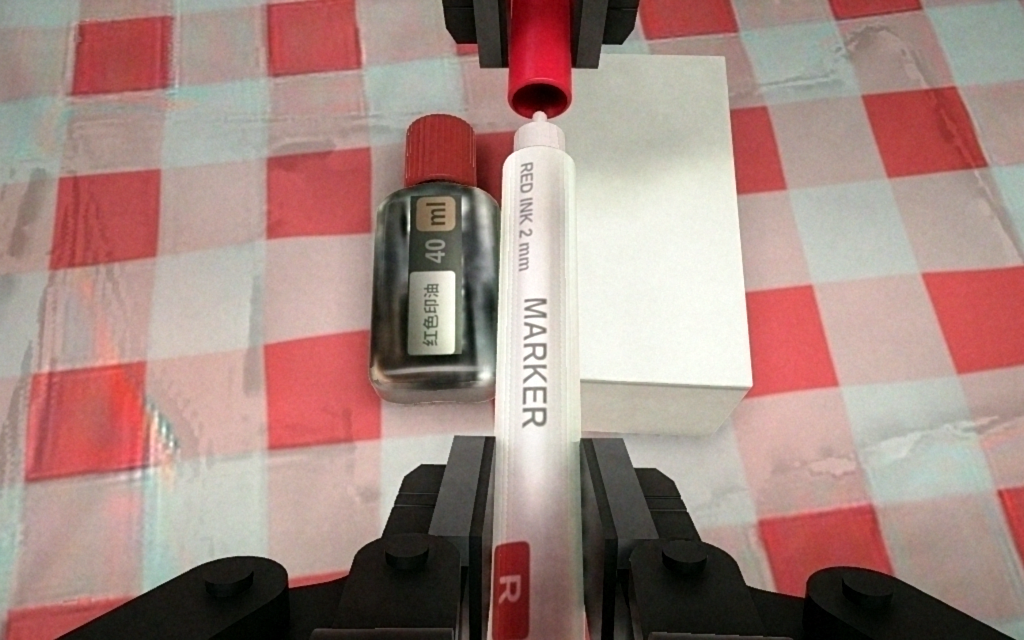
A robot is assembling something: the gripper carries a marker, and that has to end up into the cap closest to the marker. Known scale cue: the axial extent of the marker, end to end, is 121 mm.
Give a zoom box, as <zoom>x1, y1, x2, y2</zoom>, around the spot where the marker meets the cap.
<zoom>420, 0, 690, 270</zoom>
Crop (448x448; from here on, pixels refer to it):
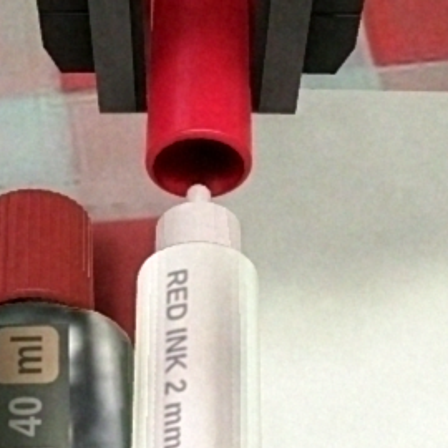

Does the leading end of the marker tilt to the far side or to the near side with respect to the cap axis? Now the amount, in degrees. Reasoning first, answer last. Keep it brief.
If it were straight, the marker would be seen about 53° from end-on
It's seen about 48° from end-on
Its back end leans 53 - 48 = 5° to the near side, so its leading end points to the far side
=> 5° to the far side

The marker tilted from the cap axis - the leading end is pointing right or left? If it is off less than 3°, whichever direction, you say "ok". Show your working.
Leading end at [198, 187]
30 mm back along its center line: [197, 385]
If it were straight, that would be at [196, 396]
The difference has a component of 0.9 px right
At about 8.53 px/mm, that's 0.9 / 8.53 = 0.1 mm
Its back end leans asin(0.1 / 30) = 0° that way
=> ok

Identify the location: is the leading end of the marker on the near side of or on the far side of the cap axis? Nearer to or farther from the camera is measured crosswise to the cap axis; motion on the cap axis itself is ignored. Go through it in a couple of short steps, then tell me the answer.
Leading end at [198, 187], cap at [198, 168]
Gap along the axis ≈ 4.6 mm
Pushed straight in, it lands at [198, 158]
Its miss has a component of 10.4 px to the near side
Scale that way ≈ 4.96 px/mm
Offset = 10.4 / 4.96 = 2.1 mm
=> Near side

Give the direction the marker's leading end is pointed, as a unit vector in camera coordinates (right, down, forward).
[0.02, -0.88, 0.47]

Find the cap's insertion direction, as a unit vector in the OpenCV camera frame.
[0.02, -0.92, 0.39]

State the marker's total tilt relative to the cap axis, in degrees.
5
